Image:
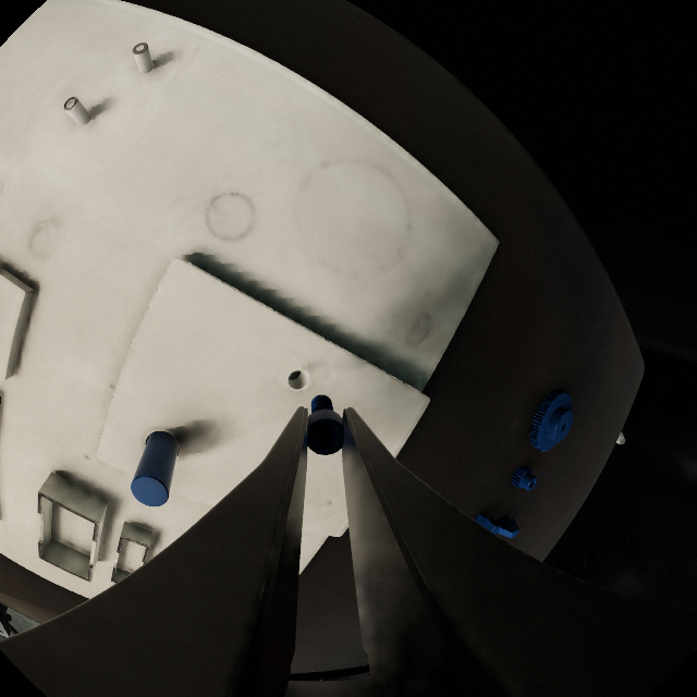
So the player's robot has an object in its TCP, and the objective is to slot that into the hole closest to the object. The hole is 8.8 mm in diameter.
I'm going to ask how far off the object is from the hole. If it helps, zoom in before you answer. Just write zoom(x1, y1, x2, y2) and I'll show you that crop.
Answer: zoom(260, 320, 380, 440)
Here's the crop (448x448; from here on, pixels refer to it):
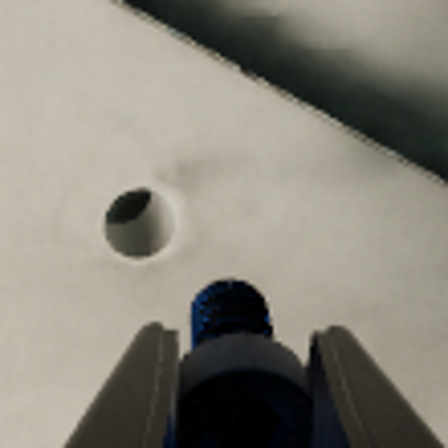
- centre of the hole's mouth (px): (140, 224)
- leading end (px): (228, 313)
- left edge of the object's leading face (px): (188, 315)
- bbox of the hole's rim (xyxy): [105, 189, 175, 258]
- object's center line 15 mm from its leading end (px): (236, 374)
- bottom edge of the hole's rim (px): (142, 258)
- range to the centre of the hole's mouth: 14.6 cm
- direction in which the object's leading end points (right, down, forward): [-0.13, -0.19, 0.97]
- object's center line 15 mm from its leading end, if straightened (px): (275, 376)
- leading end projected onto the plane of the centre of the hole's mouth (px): (161, 220)
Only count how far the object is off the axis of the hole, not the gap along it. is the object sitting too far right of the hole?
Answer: yes
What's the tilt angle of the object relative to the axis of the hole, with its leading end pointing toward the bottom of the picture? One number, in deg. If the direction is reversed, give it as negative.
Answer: 2.5
